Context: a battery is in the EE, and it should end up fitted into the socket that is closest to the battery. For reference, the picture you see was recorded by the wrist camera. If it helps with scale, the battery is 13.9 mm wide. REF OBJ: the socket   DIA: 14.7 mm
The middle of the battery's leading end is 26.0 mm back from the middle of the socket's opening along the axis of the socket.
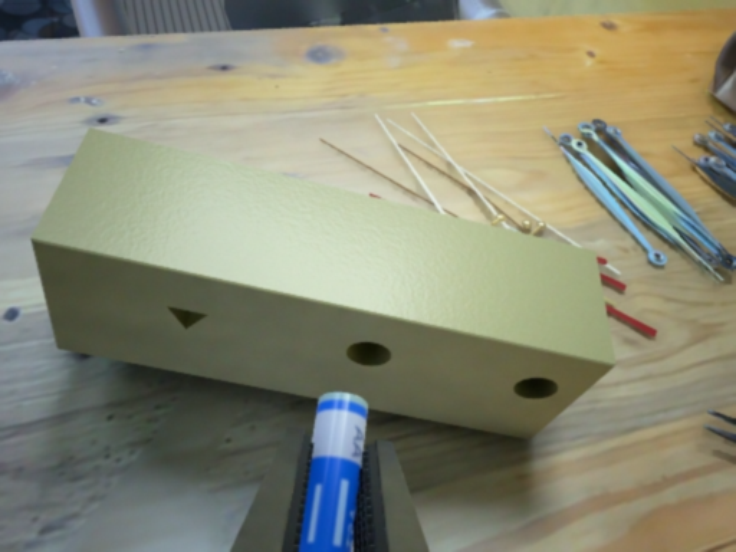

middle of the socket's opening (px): (368, 354)
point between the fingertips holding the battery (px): (333, 478)
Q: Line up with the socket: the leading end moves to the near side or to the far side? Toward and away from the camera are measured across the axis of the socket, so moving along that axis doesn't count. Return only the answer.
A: far side
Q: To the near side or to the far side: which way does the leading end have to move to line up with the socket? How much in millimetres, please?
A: far side, 16 mm
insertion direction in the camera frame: [0.08, -0.78, 0.62]
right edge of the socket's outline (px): (391, 356)
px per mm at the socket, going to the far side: 1.6
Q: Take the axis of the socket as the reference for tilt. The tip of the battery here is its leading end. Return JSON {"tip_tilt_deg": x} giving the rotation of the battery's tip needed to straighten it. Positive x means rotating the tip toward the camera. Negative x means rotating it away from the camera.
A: {"tip_tilt_deg": -4}
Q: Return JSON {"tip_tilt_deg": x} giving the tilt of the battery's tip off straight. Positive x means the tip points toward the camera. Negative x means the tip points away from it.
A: {"tip_tilt_deg": 4}
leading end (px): (343, 401)
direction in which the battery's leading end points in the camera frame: [0.11, -0.82, 0.56]
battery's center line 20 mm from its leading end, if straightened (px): (335, 470)
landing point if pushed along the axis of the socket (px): (352, 324)
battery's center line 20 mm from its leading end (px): (334, 472)
